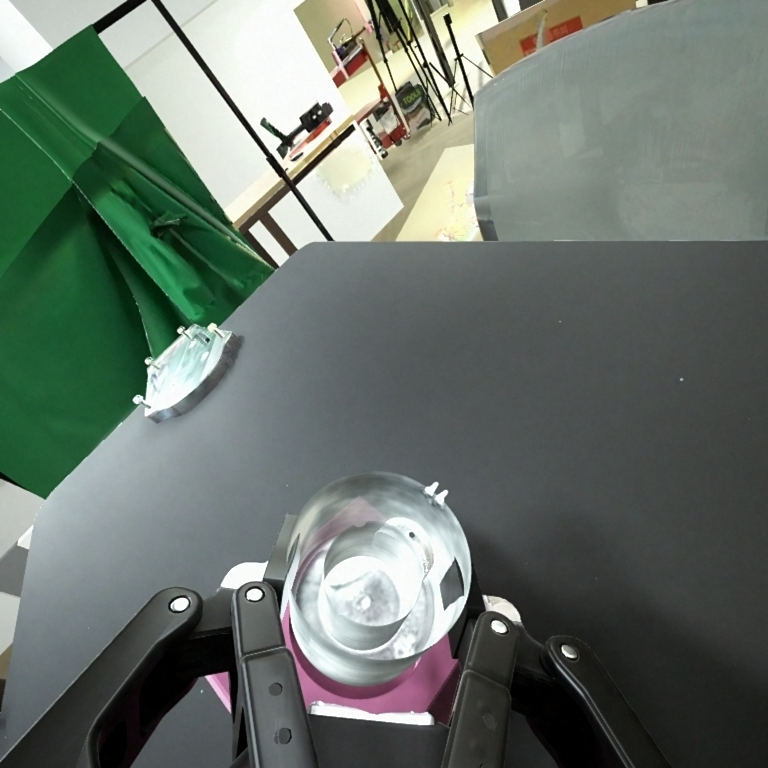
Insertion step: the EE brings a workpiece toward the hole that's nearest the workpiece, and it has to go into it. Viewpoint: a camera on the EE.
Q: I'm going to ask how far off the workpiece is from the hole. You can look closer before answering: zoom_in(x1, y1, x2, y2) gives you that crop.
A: zoom_in(270, 440, 560, 730)
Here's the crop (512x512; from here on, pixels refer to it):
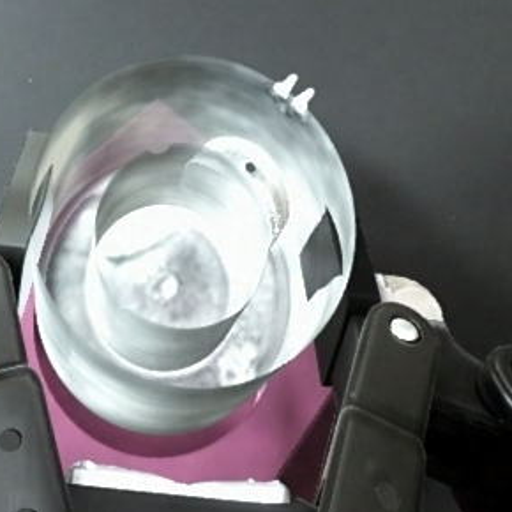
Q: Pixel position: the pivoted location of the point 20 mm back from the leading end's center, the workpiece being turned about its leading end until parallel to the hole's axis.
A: x=174, y=240
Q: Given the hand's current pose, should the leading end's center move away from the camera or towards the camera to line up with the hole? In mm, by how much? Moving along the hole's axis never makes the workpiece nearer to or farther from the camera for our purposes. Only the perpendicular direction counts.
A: 0.1 mm towards
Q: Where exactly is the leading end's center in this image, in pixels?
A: x=164, y=282
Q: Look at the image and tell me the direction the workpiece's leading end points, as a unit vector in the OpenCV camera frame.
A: [-0.15, 0.69, 0.71]
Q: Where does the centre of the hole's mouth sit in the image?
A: x=158, y=308
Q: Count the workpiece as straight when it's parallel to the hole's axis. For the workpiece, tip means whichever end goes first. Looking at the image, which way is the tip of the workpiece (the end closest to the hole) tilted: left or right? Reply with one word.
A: left
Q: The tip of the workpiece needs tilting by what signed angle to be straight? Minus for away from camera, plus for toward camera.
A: +6°
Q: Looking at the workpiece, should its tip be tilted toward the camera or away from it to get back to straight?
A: toward
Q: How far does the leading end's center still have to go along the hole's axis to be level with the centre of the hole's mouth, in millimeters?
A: 13.7 mm
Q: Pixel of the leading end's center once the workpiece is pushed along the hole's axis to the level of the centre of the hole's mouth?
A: x=158, y=307
